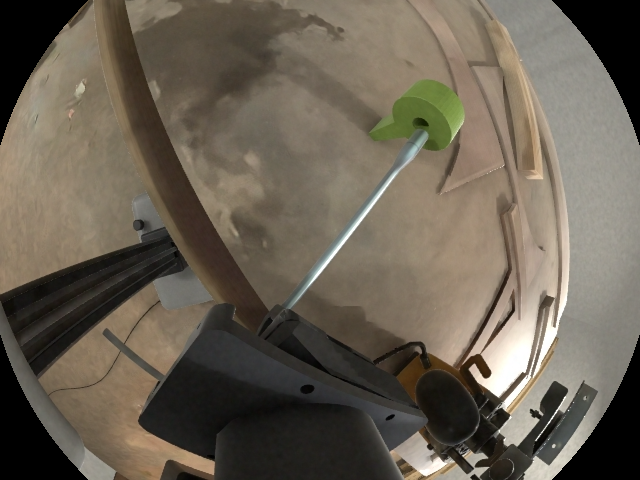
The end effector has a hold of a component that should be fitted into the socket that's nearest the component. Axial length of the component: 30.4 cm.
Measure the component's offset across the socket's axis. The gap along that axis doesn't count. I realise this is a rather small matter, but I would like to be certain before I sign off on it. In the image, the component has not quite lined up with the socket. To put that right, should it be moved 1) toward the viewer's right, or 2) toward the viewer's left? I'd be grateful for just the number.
2
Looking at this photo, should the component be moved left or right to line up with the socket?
It should be moved left.
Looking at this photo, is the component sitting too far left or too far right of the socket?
It's sitting too far right.
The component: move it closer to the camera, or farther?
Farther
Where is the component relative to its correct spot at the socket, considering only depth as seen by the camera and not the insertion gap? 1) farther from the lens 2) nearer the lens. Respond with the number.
2
